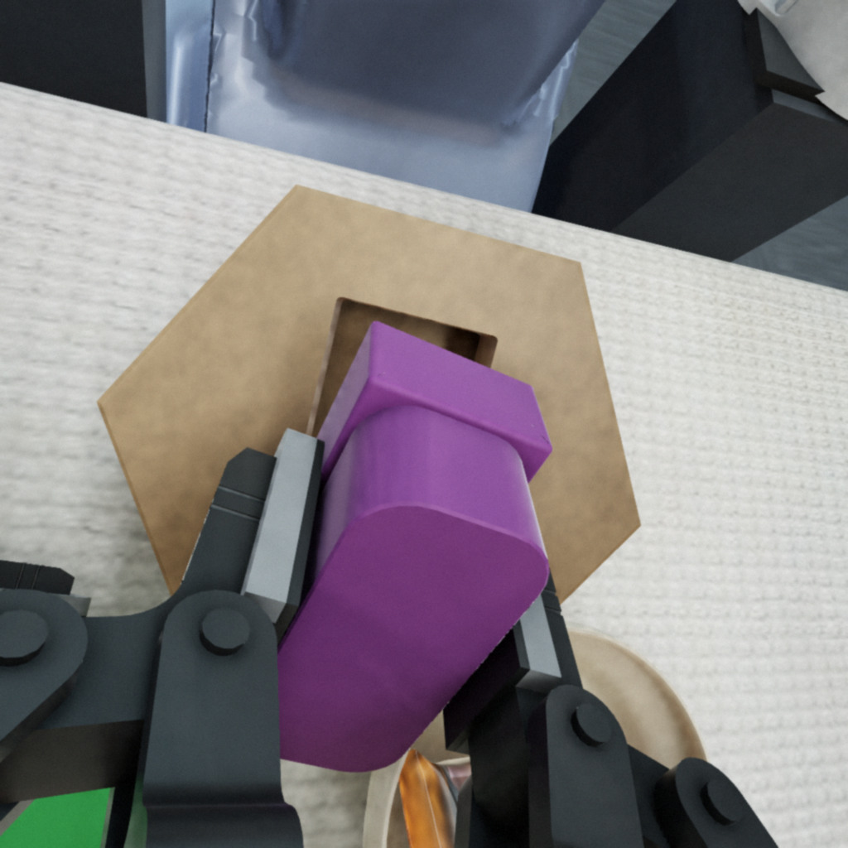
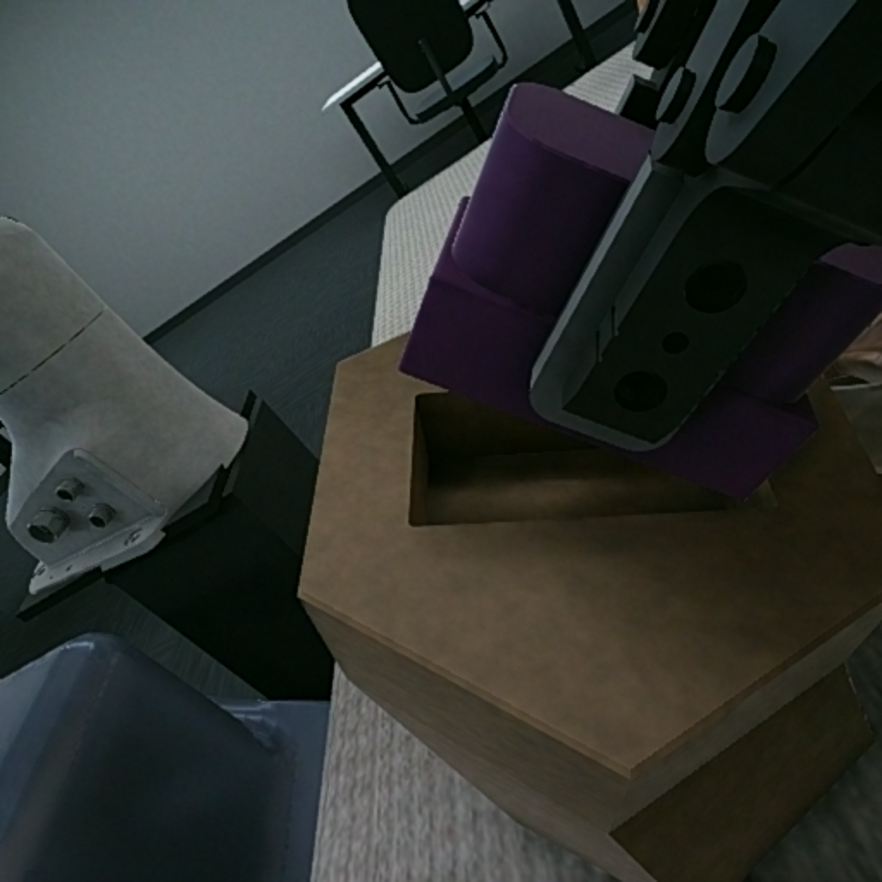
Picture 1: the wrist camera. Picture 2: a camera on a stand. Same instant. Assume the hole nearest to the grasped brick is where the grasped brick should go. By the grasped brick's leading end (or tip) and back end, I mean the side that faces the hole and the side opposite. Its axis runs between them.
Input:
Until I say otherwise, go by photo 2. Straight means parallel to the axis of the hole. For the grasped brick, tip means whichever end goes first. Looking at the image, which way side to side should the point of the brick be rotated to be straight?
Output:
Right
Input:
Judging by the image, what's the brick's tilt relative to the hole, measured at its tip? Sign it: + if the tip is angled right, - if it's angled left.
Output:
-23.4°
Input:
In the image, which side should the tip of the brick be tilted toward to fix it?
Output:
Right
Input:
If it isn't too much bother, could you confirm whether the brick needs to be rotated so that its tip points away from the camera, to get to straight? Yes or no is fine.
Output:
Yes
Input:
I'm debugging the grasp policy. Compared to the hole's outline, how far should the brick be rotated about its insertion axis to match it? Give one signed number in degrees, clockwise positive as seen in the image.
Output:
-10.3°
